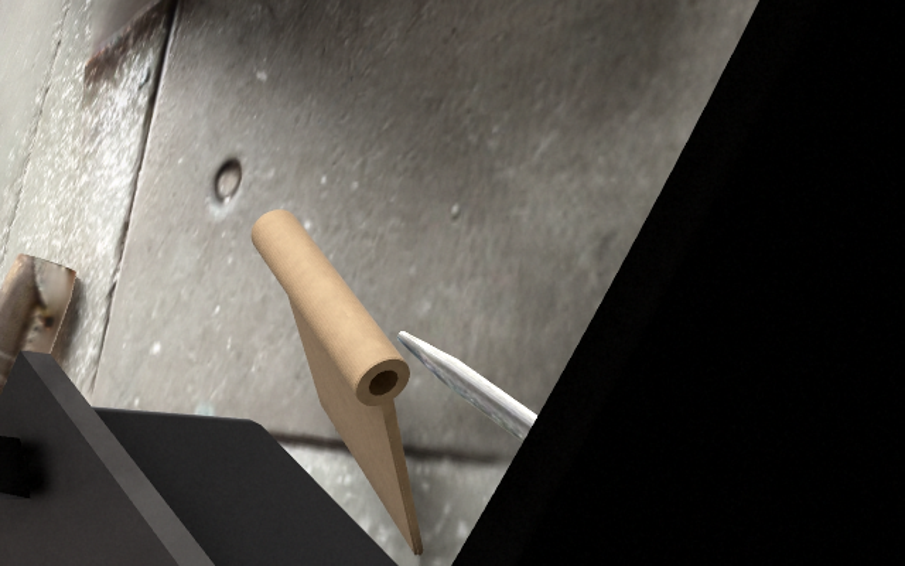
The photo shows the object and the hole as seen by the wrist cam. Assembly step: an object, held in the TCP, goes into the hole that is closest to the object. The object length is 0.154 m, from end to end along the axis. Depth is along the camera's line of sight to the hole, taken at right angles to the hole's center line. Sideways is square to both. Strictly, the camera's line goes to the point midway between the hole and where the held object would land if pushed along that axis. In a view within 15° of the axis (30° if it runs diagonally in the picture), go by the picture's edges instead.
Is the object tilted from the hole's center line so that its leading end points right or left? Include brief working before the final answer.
Leading end at (401, 335)
30 mm back along its center line: (517, 419)
If it were straight, that would be at (484, 442)
The difference has a component of 40.7 px right
At about 5.99 px/mm, that's 40.7 / 5.99 = 6.8 mm
Its tail end leans asin(6.8 / 30) = 13° that way, so its leading end points left
So: Left
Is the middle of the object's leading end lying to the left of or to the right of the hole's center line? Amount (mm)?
8.1 mm right
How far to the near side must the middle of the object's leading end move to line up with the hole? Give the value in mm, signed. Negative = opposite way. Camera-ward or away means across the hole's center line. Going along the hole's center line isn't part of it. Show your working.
Leading end at (401, 335), hole at (383, 382)
Gap along the axis ≈ 1.5 mm
Pushed straight in, it lands at (397, 330)
Its miss has a component of 33.3 px to the near side
Scale that way ≈ 3.4 px/mm
Offset = 33.3 / 3.4 = 9.8 mm
So: -9.8
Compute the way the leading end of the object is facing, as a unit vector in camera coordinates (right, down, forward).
[-0.69, -0.44, 0.58]
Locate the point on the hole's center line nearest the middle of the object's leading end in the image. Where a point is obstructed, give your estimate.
(387, 387)
